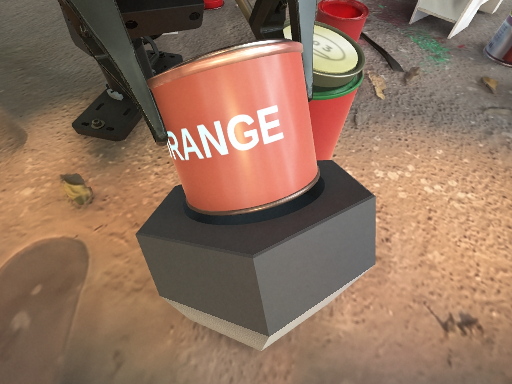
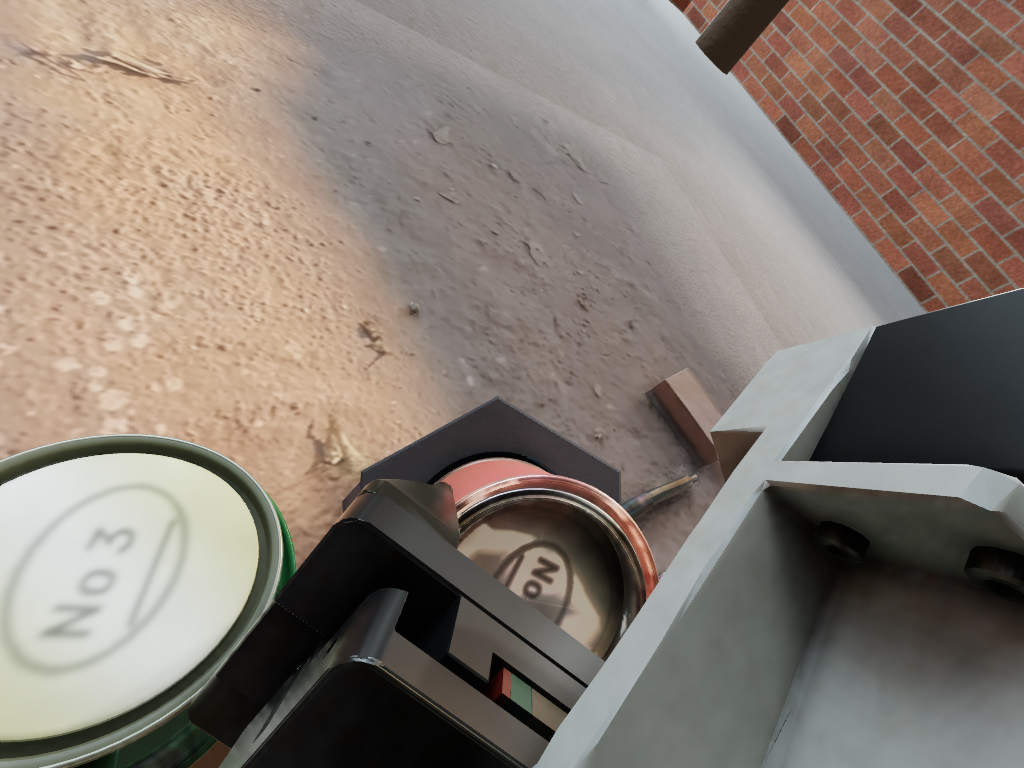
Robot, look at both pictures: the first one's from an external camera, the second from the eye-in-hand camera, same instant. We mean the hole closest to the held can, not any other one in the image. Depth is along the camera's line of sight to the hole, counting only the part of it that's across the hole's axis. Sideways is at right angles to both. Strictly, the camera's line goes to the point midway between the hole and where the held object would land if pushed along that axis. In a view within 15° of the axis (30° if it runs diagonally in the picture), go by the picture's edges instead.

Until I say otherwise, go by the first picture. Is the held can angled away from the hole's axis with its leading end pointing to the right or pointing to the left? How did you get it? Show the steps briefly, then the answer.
Leading end at (251, 182)
50 mm back along its center line: (230, 96)
If it were straight, that would be at (235, 94)
The difference has a component of 4.9 px to the left
At about 1.89 px/mm, that's 4.9 / 1.89 = 2.6 mm
Its back end leans asin(2.6 / 50) = 3° that way, so its leading end points to the right
Answer: right
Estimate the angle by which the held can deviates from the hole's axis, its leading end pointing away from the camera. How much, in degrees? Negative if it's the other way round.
1
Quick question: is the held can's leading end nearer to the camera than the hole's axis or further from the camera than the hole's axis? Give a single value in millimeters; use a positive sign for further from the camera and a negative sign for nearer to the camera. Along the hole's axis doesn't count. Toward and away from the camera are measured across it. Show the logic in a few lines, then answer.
The first picture: leading end at (251, 182), hole at (252, 189)
The second picture: leading end at (495, 551), hole at (495, 549)
Let g be the gap along the axis, d the offset away from the first picture's camera, and s the offset to the right in the first picture
s ≈ 0.5 mm
In the first picture it looks 4.0 mm out along the axis: 0.94 g + 0.35 d = 4.0
In the second picture it looks -0.2 mm across the axis (right is positive): -0.99 d - 0.13 s = -0.2
Solving: g = 4.2 mm, d = 0.1 mm
Answer: 0.1
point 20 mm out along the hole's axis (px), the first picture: (246, 157)
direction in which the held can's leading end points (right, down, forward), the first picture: [0.22, 0.90, 0.38]
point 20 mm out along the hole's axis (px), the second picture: (501, 562)
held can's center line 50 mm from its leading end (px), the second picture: (520, 596)
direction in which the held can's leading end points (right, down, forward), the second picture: [-0.19, 0.08, 0.98]
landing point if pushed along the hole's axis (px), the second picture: (494, 548)
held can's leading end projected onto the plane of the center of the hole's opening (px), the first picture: (253, 189)
